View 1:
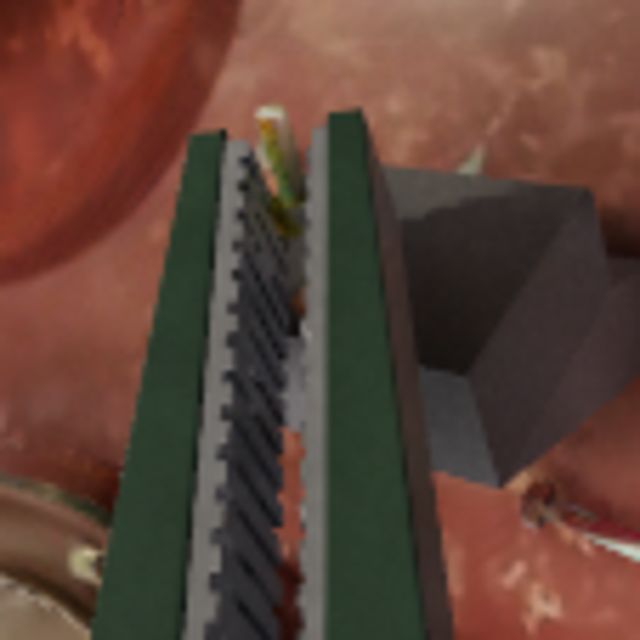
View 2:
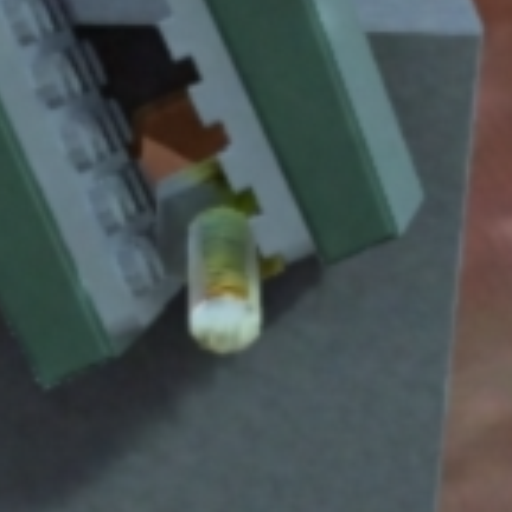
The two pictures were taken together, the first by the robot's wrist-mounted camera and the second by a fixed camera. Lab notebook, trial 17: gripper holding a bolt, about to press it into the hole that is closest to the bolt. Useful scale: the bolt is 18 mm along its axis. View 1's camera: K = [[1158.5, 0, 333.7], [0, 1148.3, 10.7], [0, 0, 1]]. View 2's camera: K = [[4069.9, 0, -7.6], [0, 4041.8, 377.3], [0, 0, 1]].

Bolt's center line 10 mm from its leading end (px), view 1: (282, 160)
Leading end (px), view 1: (303, 221)
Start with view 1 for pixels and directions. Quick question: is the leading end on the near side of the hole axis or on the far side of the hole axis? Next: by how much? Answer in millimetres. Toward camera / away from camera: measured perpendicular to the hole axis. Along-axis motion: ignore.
2 mm to the near side
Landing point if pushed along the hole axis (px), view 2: (203, 132)
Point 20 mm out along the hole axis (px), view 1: (292, 178)
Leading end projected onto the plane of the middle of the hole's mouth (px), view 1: (330, 303)
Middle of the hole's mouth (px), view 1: (332, 296)
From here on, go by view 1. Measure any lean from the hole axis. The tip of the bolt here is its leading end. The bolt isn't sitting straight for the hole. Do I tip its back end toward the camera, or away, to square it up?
Away
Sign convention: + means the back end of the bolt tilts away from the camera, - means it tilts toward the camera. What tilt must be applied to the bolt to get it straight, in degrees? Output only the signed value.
+2
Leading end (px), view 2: (219, 214)
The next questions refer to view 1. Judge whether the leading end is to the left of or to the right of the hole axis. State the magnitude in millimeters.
1 mm left
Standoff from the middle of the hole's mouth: 14 mm
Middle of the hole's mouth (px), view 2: (213, 154)
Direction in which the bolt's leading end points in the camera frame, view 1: [0.26, 0.87, 0.42]
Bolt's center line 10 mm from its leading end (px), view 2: (230, 273)
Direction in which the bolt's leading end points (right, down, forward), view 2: [-0.01, -0.39, 0.92]
